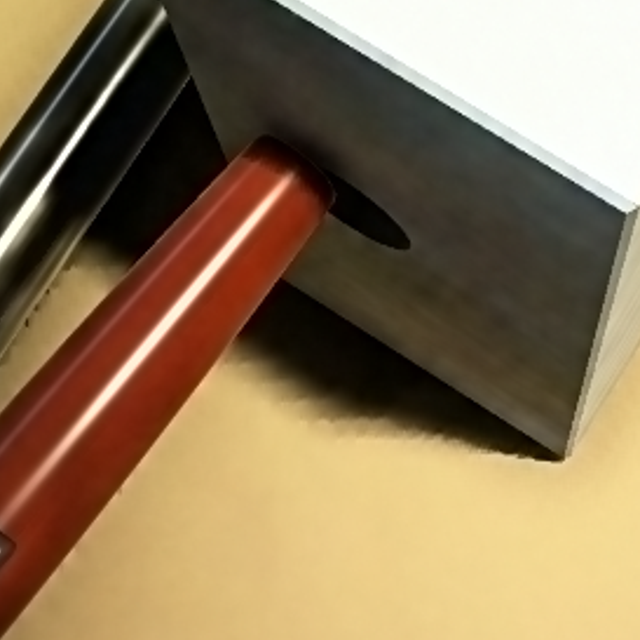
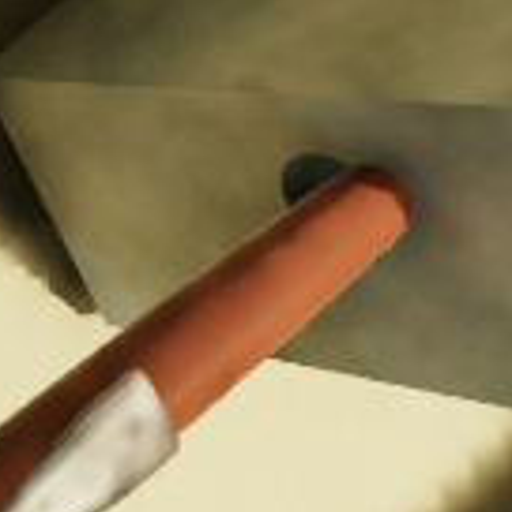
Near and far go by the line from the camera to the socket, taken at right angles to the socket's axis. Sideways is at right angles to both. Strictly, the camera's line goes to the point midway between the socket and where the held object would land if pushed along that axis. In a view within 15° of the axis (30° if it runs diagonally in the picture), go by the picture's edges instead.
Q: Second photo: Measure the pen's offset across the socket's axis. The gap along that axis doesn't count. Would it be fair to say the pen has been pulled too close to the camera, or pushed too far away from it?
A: pulled

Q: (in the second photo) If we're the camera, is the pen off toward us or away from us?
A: toward us

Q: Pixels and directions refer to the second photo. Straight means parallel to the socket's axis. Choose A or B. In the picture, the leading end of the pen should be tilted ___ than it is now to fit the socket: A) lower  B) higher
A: B

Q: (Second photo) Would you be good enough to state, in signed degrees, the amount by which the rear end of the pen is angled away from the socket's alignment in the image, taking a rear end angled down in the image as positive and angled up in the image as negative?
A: -4°

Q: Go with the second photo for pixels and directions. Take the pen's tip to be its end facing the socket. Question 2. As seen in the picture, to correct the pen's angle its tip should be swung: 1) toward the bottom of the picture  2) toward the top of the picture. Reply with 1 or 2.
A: 2
